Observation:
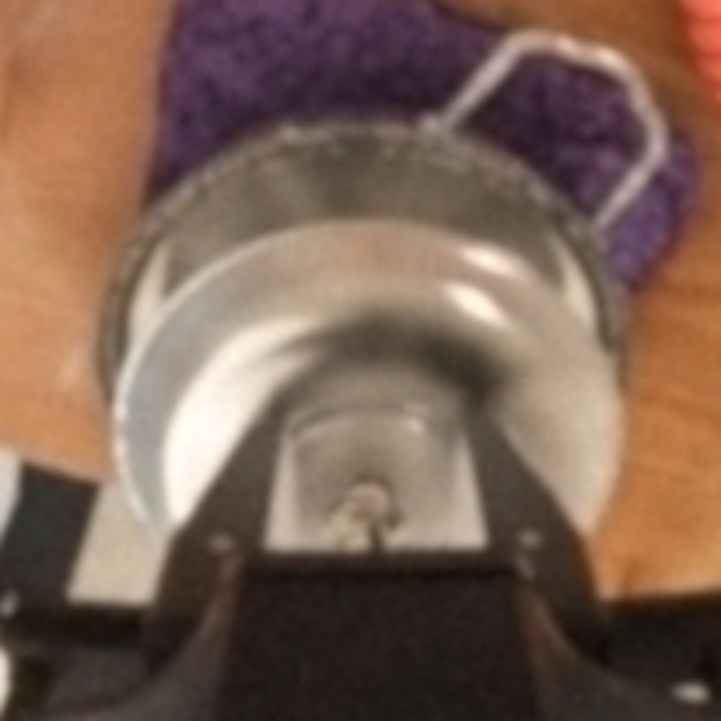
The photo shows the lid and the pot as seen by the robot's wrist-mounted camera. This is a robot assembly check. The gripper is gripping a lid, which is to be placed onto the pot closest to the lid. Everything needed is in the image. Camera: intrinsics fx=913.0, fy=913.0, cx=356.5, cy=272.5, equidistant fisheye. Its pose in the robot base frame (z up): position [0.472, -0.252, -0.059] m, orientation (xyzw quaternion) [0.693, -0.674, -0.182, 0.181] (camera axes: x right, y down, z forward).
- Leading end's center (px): (367, 460)
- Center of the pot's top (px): (361, 383)
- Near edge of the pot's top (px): (361, 124)
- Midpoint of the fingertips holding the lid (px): (374, 473)
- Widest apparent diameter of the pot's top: 527 px
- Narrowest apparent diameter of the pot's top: 437 px
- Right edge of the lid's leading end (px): (618, 457)
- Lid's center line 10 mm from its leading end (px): (366, 493)
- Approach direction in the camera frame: [0.01, -0.50, 0.87]
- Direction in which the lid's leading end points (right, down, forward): [0.01, -0.40, 0.91]
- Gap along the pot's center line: 11 mm
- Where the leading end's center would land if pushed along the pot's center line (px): (367, 422)

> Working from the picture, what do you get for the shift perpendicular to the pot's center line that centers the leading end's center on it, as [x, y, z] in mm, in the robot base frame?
[9.4, 1.4, 0.0]

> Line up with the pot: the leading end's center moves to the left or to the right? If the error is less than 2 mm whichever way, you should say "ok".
ok

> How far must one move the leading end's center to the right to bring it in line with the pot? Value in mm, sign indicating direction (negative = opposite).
-1

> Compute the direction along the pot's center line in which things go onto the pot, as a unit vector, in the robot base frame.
[0.00, 0.00, -1.00]

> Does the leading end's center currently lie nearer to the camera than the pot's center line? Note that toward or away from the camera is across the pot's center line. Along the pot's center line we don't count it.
No

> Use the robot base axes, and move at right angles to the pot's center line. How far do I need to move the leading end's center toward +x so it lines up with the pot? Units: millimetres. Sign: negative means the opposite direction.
9

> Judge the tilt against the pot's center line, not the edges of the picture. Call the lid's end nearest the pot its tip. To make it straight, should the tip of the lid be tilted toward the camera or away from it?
The tip should be tilted 6° toward the camera.

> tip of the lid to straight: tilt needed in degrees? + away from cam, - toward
-6°
